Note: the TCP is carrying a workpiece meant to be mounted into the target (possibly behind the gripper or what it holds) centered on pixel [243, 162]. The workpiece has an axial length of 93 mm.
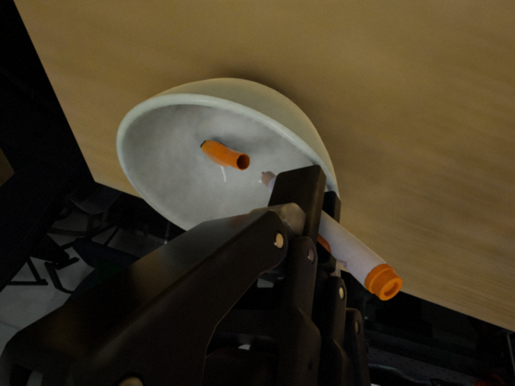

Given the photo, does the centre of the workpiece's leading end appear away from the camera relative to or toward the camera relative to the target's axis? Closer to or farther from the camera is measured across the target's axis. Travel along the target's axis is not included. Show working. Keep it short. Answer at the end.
Leading end at (262, 172), target at (243, 162)
Gap along the axis ≈ 20.1 mm
Pushed straight in, it lands at (244, 166)
Its miss has a component of 2.3 px away from the camera
Scale that way ≈ 1.39 px/mm
Offset = 2.3 / 1.39 = 1.7 mm
So: away
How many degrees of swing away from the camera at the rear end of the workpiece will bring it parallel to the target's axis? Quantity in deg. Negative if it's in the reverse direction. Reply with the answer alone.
5
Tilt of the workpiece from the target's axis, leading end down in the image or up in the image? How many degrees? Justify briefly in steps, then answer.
Leading end at (262, 172)
50 mm back along its center line: (311, 218)
If it were straight, that would be at (329, 196)
The difference has a component of 26.4 px down in the image
At about 2.4 px/mm, that's 26.4 / 2.4 = 11.0 mm
Its rear end leans asin(11.0 / 50) = 13° that way, so its leading end points up in the image
So: up, 13°
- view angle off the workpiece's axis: 33°
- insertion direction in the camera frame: [-0.55, -0.25, 0.80]
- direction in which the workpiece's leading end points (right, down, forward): [-0.39, -0.43, 0.81]
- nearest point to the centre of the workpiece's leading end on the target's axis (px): (261, 168)
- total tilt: 14°
